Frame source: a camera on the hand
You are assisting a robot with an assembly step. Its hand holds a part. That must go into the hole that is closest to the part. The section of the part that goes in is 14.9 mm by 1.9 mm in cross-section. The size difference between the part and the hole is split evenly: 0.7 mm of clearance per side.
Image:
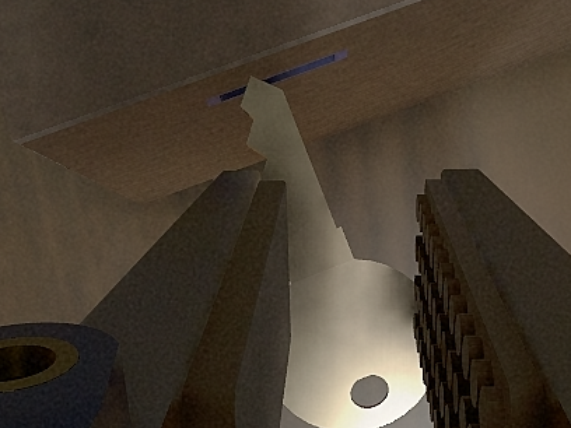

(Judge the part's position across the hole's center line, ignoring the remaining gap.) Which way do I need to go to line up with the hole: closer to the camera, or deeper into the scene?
Deeper into the scene.
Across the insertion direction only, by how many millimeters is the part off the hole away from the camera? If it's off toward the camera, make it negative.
-9.7 mm
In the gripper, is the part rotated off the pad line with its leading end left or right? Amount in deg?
20° left
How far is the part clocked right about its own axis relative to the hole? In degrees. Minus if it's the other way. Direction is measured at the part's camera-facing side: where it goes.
-1
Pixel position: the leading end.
(252, 77)
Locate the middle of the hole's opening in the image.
(277, 78)
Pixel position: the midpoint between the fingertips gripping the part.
(351, 267)
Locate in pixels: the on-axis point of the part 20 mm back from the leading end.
(309, 230)
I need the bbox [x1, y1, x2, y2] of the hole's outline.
[218, 54, 334, 101]
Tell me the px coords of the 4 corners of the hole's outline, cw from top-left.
(218, 96), (334, 54), (334, 60), (221, 101)
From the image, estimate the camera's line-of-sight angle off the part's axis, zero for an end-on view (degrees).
76
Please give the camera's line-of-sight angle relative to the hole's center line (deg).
76
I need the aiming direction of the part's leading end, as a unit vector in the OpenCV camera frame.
[-0.34, -0.94, -0.02]
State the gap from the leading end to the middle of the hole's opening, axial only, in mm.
1.3
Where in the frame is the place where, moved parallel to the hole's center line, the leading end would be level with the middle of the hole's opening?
(249, 67)
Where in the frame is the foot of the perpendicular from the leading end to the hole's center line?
(280, 87)
